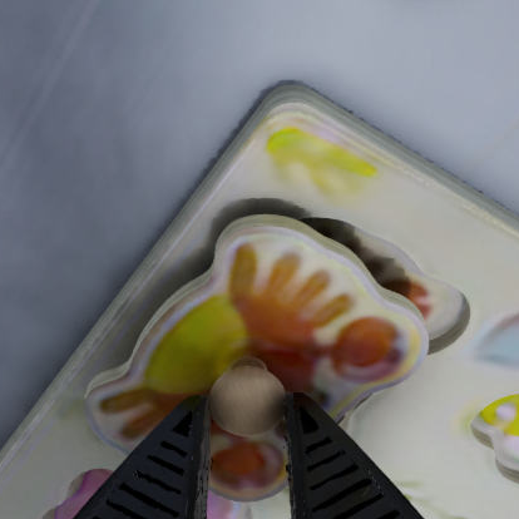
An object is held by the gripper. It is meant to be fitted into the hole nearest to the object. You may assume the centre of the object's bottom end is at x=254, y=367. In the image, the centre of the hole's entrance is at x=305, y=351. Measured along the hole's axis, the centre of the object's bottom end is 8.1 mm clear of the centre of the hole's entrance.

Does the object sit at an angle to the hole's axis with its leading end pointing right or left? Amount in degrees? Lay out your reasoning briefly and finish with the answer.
Leading end at x=254, y=367
10 mm back along its center line: x=254, y=404
If it were straight, that would be at x=254, y=410
The difference has a component of 0.9 px right
At about 5.8 px/mm, that's 0.9 / 5.8 = 0.2 mm
Its back end leans asin(0.2 / 10) = 1° that way, so its leading end points left
Final answer: left, 1°
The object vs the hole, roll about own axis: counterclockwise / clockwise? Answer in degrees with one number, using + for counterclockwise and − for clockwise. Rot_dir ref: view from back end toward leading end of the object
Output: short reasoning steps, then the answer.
Across its leading end, its midline runs from x=155, y=307 to x=343, y=420
Matched to the hole, that would run from x=151, y=311 to x=347, y=417
So it's rolled about 3° clockwise
Final answer: -3
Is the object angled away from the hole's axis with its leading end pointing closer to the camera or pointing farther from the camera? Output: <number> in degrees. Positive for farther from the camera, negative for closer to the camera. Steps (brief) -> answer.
Leading end at x=254, y=367
10 mm back along its center line: x=254, y=404
If it were straight, that would be at x=254, y=410
The difference has a component of 5.1 px closer to the camera
At about 3.75 px/mm, that's 5.1 / 3.75 = 1.4 mm
Its back end leans asin(1.4 / 10) = 8° that way, so its leading end points farther from the camera
Final answer: 8
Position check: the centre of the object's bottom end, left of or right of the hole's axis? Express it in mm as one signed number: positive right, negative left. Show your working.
Leading end at x=254, y=367, hole at x=305, y=351
Gap along the axis ≈ 8.1 mm
Pushed straight in, it lands at x=254, y=335
Its miss has a component of 50.2 px left
Scale that way ≈ 5.2 px/mm
Offset = 50.2 / 5.2 = 9.7 mm
Final answer: -9.7
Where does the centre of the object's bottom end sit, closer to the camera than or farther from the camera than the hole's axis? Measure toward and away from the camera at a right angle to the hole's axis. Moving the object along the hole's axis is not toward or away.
closer
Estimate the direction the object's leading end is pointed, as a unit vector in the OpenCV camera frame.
[-0.02, -0.53, 0.85]
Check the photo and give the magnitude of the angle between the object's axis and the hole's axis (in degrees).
8°
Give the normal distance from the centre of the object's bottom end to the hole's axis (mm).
10.8 mm
